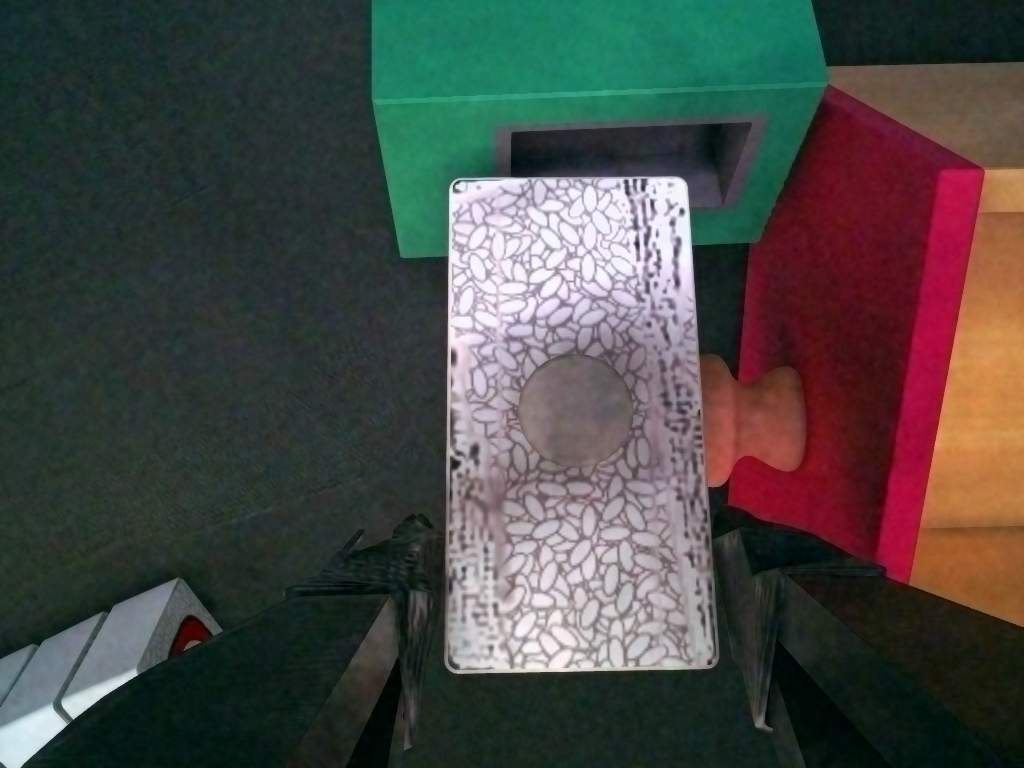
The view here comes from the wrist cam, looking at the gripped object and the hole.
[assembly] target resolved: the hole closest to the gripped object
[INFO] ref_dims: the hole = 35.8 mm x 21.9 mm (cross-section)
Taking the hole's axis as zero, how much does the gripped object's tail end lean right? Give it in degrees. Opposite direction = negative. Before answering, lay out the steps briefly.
Leading end at (563, 203)
50 mm back along its center line: (573, 526)
If it were straight, that would be at (592, 512)
The difference has a component of 23.4 px left
At about 7.1 px/mm, that's 23.4 / 7.1 = 3.3 mm
Its tail end leans asin(3.3 / 50) = 4° that way, so its leading end points right
Answer: -4
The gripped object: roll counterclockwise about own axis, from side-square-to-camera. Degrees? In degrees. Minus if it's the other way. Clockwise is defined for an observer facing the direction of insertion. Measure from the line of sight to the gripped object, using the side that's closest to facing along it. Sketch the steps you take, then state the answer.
Across its leading end, its midline runs from (452, 204) to (674, 201)
Square to the camera, that would run from (453, 207) to (676, 198)
So it's rolled about 4° clockwise
Answer: -4
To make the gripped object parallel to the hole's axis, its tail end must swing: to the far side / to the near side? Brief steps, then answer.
If it were straight, the gripped object would be seen about 56° from end-on
It's seen about 68° from end-on
Its tail end leans 68 - 56 = 12° to the far side, so its leading end points to the near side
Answer: near side
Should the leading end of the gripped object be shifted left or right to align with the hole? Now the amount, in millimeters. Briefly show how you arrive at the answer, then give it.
Leading end at (563, 203), hole at (624, 171)
Gap along the axis ≈ 4.7 mm
Pushed straight in, it lands at (561, 178)
Its miss has a component of 63.0 px left
Scale that way ≈ 6.38 px/mm
Offset = 63.0 / 6.38 = 9.9 mm
Answer: 9.9 mm right
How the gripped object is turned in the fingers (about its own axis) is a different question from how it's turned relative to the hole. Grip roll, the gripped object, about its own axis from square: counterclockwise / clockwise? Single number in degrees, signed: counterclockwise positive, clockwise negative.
-1
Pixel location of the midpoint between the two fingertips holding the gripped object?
(573, 534)
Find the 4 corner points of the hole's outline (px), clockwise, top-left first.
(511, 131), (752, 122), (723, 205), (510, 215)
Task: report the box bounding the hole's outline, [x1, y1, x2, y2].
[510, 122, 752, 215]
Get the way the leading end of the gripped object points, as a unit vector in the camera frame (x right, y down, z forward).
[-0.02, -0.98, 0.20]
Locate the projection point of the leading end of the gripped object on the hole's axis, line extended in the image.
(627, 196)
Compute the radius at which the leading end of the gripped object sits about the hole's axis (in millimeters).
9.9
